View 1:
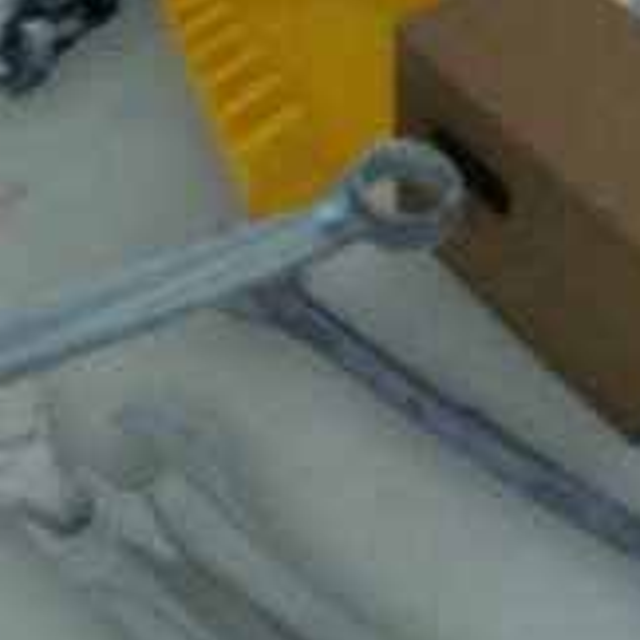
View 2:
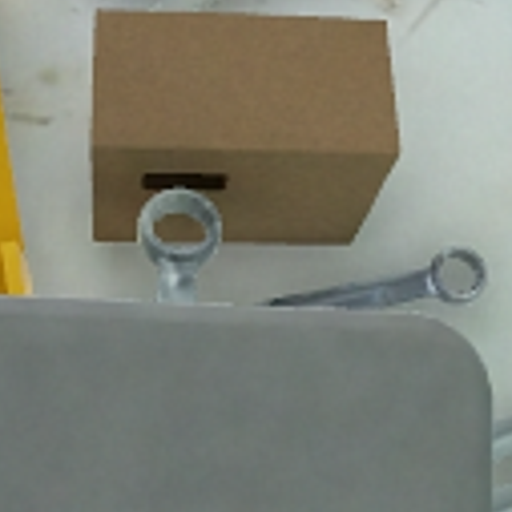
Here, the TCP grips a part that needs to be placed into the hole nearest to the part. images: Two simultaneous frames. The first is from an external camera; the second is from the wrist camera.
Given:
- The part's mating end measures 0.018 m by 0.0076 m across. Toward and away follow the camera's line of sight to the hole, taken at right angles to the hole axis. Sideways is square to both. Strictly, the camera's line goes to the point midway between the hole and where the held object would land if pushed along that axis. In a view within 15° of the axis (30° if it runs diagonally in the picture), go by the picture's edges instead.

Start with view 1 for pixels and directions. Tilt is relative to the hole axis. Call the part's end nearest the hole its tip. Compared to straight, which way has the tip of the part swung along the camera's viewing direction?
Away from the camera
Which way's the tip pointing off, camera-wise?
Away from the camera.
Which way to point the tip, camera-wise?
Toward the camera.
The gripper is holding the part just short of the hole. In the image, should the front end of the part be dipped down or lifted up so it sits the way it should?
up
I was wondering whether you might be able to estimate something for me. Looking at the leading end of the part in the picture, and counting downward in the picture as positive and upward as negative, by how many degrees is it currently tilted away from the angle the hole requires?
+7.3°
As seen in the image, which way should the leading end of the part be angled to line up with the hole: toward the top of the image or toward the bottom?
top
